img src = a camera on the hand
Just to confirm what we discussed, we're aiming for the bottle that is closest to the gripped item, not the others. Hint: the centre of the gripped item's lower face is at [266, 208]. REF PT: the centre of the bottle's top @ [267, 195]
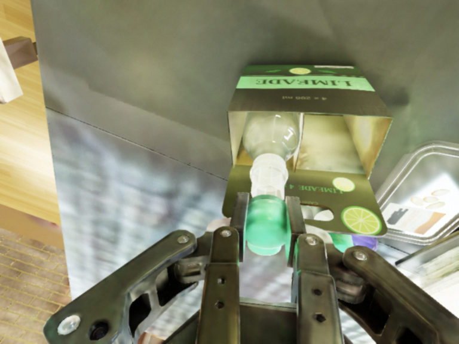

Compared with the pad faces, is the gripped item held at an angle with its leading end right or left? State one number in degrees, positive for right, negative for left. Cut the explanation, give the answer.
+1
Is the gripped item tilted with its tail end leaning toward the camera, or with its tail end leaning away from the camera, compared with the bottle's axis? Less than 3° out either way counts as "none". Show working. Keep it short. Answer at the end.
Leading end at [266, 208]
20 mm back along its center line: [265, 235]
If it were straight, that would be at [265, 235]
The difference has a component of 0.5 px toward the camera
At about 1.08 px/mm, that's 0.5 / 1.08 = 0.5 mm
Its tail end leans asin(0.5 / 20) = 1° that way, so its leading end points away from the camera
Final answer: none
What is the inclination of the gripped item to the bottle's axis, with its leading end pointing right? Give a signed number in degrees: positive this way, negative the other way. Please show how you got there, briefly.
Leading end at [266, 208]
20 mm back along its center line: [265, 235]
If it were straight, that would be at [265, 235]
The difference has a component of 0.3 px right
At about 1.82 px/mm, that's 0.3 / 1.82 = 0.2 mm
Its tail end leans asin(0.2 / 20) = 1° that way, so its leading end points left
Final answer: -1
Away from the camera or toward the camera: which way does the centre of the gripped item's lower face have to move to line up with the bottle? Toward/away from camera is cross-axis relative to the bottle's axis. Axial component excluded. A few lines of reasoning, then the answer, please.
Leading end at [266, 208], bottle at [267, 195]
Gap along the axis ≈ 5.9 mm
Pushed straight on, it lands at [267, 201]
Its miss has a component of 6.0 px away from the camera
Scale that way ≈ 1.11 px/mm
Offset = 6.0 / 1.11 = 5.4 mm
Final answer: Toward
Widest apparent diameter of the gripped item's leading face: 41 px
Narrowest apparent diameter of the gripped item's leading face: 28 px
